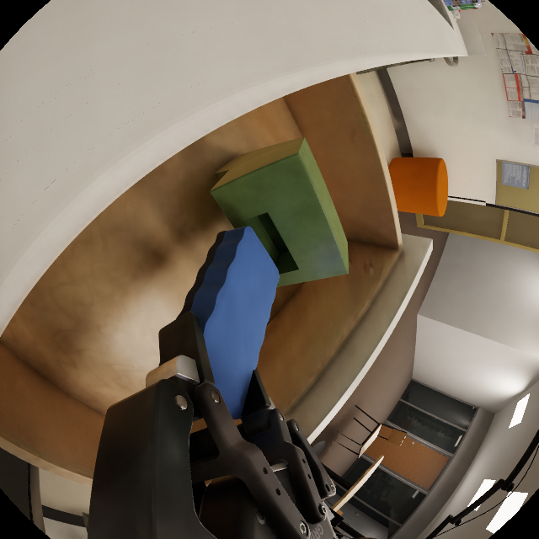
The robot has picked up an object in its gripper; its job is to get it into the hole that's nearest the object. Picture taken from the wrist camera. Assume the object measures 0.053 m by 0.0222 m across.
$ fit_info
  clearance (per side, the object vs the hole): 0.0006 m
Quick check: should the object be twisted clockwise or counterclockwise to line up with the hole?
counterclockwise
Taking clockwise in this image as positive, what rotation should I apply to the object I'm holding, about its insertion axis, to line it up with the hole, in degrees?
-4°
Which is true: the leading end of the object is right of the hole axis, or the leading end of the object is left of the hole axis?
left
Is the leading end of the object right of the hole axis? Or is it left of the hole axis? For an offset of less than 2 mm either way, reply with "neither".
left
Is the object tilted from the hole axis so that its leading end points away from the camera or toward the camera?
toward
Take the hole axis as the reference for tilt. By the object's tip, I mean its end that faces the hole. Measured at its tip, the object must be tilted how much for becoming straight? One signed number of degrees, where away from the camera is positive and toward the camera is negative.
+7°
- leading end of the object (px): (252, 252)
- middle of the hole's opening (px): (270, 247)
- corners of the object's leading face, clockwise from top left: (222, 230), (250, 223), (279, 271), (254, 274)
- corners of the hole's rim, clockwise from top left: (238, 222), (267, 212), (299, 270), (273, 275)
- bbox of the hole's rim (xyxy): [238, 212, 299, 275]
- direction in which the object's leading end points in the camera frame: [0.23, -0.77, 0.59]
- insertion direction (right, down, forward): [0.21, -0.69, 0.69]
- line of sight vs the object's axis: 51°
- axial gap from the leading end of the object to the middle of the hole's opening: 10.7 mm
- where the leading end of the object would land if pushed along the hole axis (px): (256, 242)
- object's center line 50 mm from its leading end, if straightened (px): (229, 310)
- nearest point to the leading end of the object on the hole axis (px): (267, 256)
